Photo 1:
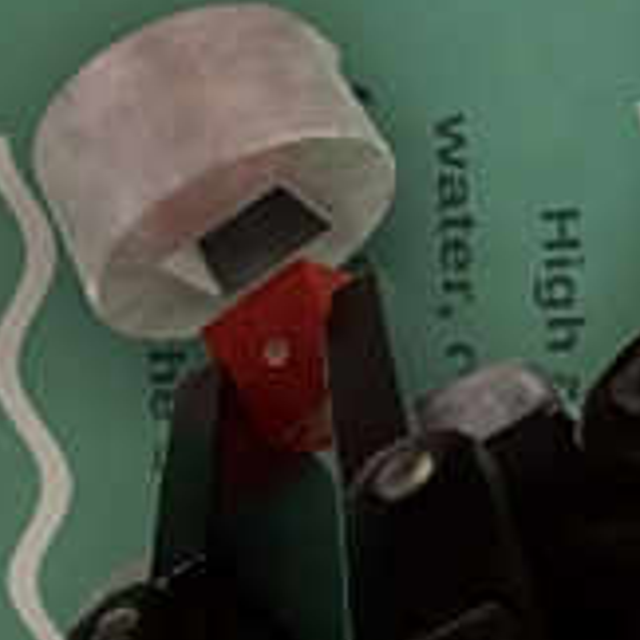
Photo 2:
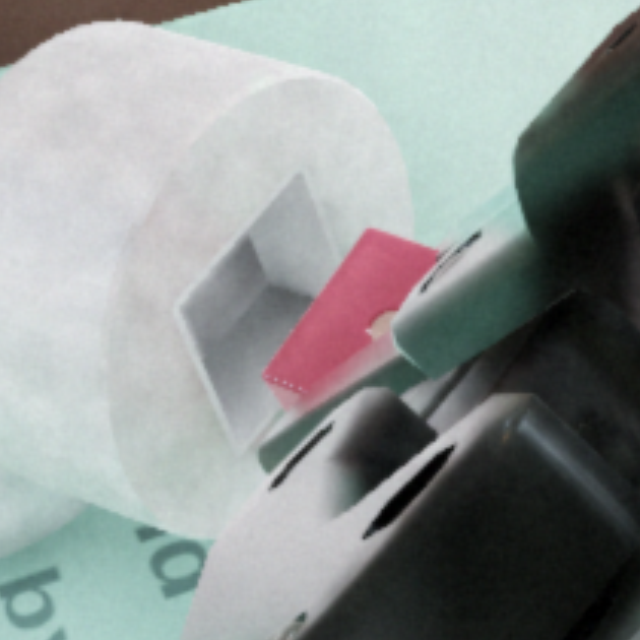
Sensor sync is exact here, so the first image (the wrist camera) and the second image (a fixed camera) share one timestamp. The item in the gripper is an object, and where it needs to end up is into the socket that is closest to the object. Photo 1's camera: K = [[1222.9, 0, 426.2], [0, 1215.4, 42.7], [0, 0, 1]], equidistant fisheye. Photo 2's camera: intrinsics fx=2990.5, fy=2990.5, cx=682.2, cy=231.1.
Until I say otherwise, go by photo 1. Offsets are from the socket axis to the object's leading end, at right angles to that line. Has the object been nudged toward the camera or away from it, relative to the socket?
Away from it
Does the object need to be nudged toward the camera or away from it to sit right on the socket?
Toward it
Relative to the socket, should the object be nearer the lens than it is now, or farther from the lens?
Nearer
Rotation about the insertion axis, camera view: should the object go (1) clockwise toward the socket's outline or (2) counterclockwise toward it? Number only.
1
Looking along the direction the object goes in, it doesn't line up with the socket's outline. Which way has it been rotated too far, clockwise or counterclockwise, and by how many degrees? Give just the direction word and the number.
counterclockwise 10
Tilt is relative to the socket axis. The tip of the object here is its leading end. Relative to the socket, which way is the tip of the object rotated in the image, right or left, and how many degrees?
Right, 3 degrees
